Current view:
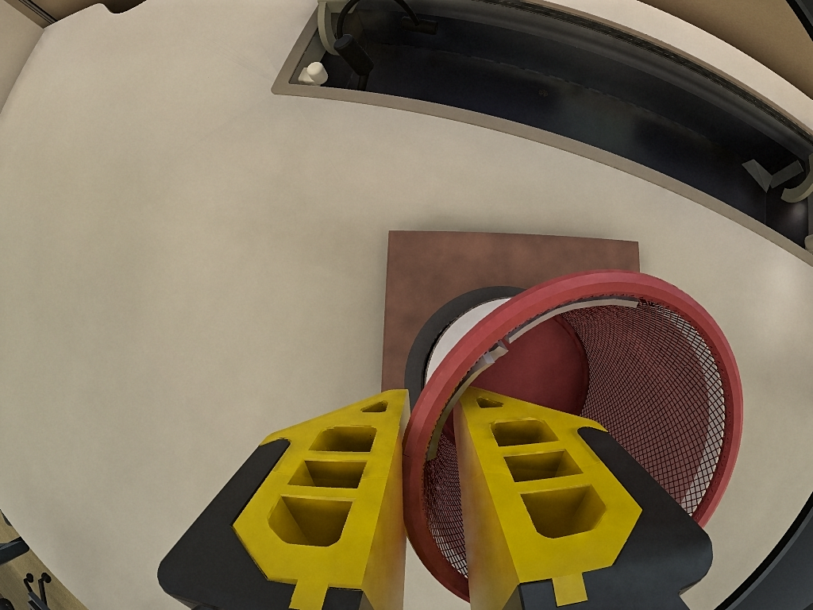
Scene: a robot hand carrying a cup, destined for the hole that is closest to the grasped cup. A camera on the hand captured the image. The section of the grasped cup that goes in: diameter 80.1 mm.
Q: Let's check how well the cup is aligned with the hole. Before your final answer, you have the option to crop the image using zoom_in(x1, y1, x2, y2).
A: zoom_in(300, 150, 640, 490)
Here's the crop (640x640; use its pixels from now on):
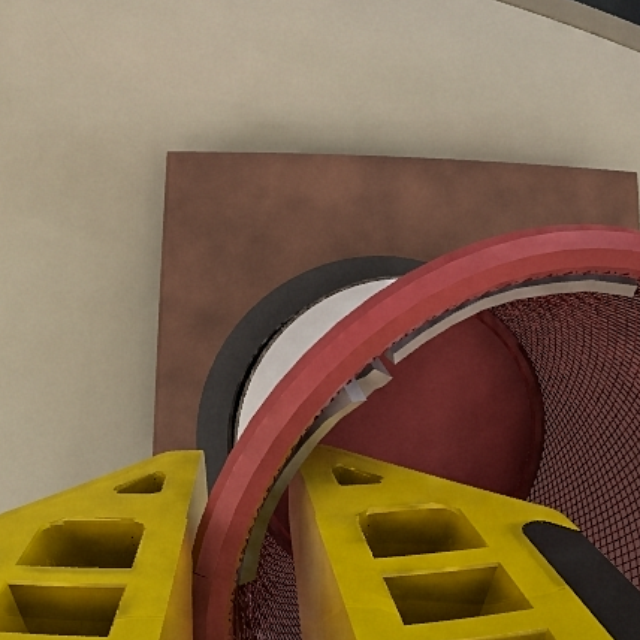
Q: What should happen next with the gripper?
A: Swing the cup's rear end 5.3° left and 5.8° toward the top of the picture, pivoting on its leading end. Move the cup 3 mm left and 2 mm toward the bottom of the picture. Then push it straight in.
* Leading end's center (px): (396, 439)
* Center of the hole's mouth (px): (378, 438)
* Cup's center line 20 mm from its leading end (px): (417, 459)
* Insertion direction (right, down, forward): [0.13, 0.07, 0.99]
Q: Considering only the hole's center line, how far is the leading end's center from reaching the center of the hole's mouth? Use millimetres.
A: Hard to tell from nearly end-on: probably 1 to 21 mm. A side view would settle it.
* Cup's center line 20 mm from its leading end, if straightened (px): (409, 450)
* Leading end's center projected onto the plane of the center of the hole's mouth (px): (389, 432)
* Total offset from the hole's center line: 3 mm
